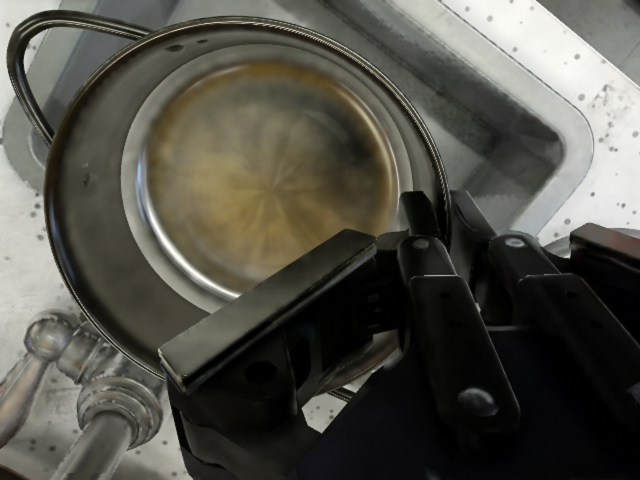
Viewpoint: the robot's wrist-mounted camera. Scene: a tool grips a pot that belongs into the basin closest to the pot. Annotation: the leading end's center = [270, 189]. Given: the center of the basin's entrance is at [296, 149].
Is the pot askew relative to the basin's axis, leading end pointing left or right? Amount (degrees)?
Right, 1°
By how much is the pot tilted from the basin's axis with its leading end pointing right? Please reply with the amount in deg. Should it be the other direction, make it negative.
1
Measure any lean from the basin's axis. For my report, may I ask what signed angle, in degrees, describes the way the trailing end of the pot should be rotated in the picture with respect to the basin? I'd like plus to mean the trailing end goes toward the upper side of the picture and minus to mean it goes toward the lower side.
+4°
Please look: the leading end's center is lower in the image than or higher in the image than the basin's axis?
Lower
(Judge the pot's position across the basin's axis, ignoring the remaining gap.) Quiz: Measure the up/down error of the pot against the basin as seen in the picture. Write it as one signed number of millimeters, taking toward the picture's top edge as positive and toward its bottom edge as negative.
-13.3 mm
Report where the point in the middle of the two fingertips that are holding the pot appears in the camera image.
[433, 215]
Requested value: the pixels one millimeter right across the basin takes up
2.0
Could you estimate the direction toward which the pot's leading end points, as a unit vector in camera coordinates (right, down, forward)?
[0.03, -0.35, 0.94]
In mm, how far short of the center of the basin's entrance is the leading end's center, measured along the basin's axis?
Can't tell exactly when looking along the axis: about 20 to 46 mm. A look from the side would settle it.
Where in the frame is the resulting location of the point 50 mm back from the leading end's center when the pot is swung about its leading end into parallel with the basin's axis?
[254, 217]
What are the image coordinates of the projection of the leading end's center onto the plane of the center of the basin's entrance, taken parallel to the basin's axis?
[278, 176]
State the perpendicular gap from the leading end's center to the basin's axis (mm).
16.4 mm
